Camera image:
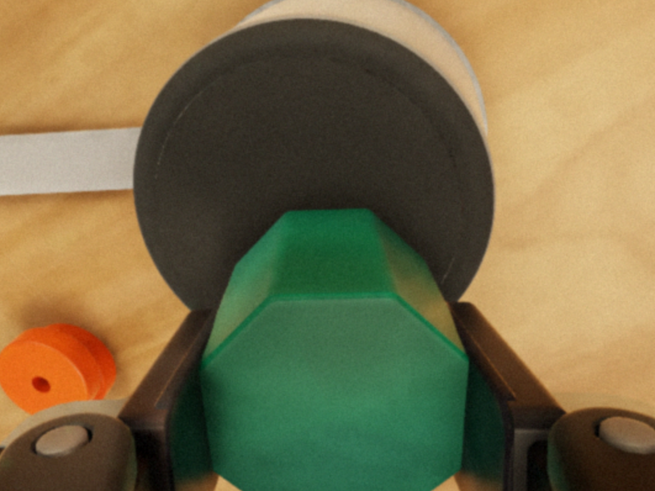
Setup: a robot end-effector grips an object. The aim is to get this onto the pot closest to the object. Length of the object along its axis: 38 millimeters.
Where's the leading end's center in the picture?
[329, 297]
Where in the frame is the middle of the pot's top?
[300, 221]
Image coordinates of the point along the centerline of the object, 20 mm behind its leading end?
[331, 350]
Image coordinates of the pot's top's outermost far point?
[265, 343]
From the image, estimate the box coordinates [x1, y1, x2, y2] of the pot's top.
[153, 55, 462, 350]
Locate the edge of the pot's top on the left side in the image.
[153, 175]
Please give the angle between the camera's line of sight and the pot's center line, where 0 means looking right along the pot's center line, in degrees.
24
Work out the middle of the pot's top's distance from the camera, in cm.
10.5 cm
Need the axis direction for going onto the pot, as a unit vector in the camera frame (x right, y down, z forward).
[0.18, -0.42, 0.89]
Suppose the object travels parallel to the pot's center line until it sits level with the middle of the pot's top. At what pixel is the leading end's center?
[331, 288]
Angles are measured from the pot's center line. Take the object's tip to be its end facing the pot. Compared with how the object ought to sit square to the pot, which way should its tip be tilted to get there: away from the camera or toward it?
Toward it
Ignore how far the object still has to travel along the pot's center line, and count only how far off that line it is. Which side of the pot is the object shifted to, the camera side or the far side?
The far side, 12.6 mm.
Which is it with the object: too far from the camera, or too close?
Too far from the camera, 12.6 mm.
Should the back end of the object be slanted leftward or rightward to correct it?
It should be slanted leftward.
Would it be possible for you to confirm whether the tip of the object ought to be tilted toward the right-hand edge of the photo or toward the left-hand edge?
It ought to be tilted toward the right-hand edge.
